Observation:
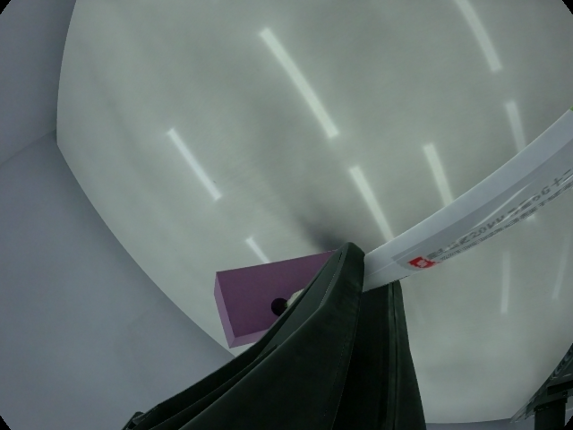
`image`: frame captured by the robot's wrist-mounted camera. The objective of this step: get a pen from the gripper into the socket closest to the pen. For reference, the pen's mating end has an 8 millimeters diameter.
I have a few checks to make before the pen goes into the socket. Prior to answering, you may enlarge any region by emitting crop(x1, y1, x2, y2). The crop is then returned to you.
crop(230, 270, 330, 370)
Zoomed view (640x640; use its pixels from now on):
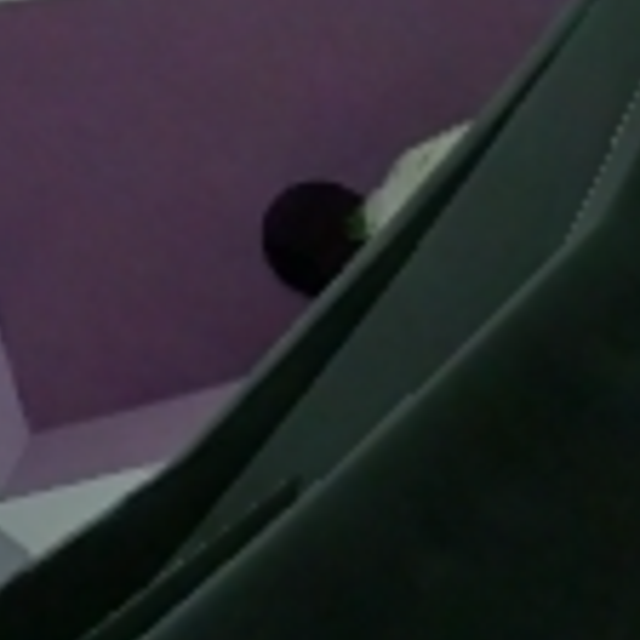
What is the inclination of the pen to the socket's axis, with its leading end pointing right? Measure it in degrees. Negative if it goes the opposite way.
-6.5
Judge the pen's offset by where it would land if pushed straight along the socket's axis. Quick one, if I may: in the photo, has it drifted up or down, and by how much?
Up, 1.0 mm
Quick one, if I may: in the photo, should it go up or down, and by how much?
Down, 1.0 mm
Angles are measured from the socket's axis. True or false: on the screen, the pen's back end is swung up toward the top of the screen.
False
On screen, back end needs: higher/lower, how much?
Higher, 11.7°
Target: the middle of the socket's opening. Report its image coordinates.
[324, 239]
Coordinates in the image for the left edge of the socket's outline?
[260, 232]
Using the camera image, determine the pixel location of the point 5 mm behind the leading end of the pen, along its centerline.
[378, 219]
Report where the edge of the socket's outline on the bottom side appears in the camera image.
[324, 300]
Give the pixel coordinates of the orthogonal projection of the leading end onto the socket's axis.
[326, 237]
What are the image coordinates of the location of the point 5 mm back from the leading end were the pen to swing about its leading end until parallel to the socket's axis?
[372, 206]
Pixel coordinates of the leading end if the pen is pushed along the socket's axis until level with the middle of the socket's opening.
[351, 231]
